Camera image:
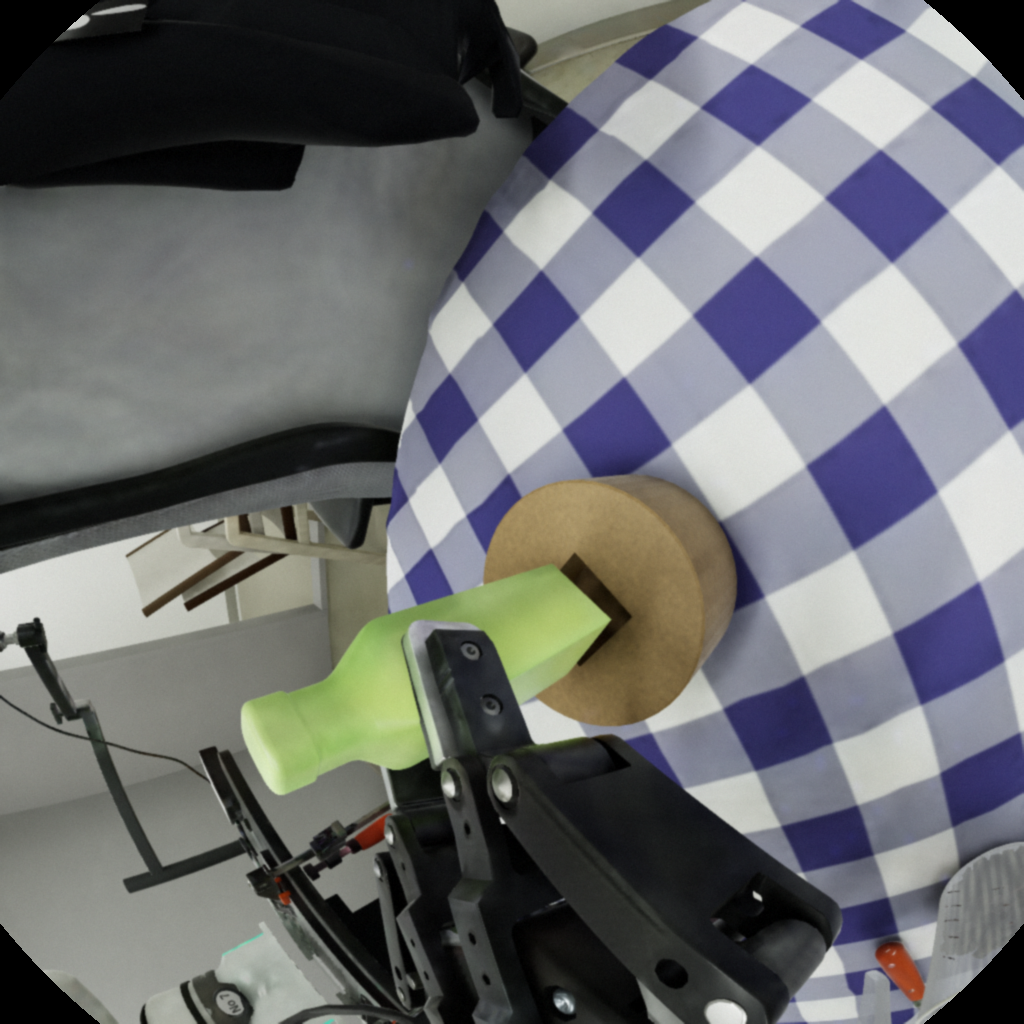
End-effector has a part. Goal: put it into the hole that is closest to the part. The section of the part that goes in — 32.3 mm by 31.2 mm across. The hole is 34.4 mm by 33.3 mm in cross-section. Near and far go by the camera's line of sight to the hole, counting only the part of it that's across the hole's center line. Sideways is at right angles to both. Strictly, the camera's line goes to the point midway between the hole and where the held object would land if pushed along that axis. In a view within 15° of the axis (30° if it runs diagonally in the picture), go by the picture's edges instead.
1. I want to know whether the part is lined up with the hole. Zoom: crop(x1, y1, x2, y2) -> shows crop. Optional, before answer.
crop(310, 440, 790, 920)
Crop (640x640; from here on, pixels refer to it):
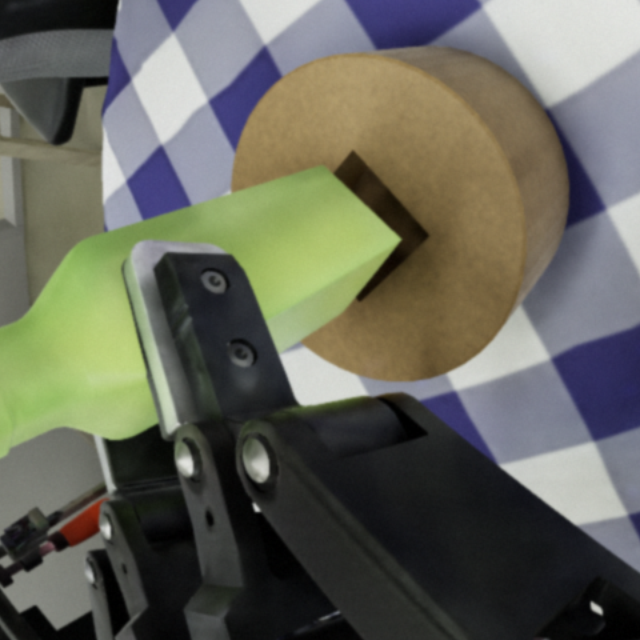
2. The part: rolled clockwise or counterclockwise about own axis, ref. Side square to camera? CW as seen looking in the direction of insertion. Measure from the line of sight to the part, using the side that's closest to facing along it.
Counterclockwise
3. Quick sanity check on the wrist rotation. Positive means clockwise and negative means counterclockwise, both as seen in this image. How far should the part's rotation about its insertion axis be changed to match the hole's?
6°
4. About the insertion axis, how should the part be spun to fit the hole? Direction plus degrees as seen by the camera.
CW 6°
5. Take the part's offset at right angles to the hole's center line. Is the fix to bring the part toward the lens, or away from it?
Toward the lens, 2.5 mm.
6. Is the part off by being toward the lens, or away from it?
Away from the lens, 2.5 mm.
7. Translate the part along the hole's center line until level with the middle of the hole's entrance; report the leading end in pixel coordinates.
[350, 231]
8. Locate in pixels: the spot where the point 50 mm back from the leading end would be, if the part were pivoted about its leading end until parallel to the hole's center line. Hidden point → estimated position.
[215, 299]
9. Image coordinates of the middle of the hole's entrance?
[356, 228]
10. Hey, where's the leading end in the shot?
[338, 238]
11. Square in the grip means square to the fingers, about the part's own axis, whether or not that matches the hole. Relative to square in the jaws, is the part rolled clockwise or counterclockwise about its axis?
Counterclockwise
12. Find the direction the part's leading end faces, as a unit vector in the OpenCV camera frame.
[0.64, -0.11, 0.76]
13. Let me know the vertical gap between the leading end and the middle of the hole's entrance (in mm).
6.6 mm
